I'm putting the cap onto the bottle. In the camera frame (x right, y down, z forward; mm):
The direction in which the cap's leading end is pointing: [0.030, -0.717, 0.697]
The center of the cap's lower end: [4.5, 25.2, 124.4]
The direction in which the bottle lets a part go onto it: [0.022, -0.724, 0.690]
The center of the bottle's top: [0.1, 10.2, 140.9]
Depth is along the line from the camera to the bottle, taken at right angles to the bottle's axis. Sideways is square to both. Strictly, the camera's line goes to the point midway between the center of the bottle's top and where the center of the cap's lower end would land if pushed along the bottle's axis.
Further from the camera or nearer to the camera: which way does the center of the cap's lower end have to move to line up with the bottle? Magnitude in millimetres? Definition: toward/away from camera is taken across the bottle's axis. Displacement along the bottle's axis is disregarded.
2 mm further

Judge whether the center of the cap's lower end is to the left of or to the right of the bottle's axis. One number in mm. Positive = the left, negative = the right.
-5

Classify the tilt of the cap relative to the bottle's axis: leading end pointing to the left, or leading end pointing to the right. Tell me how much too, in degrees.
0°
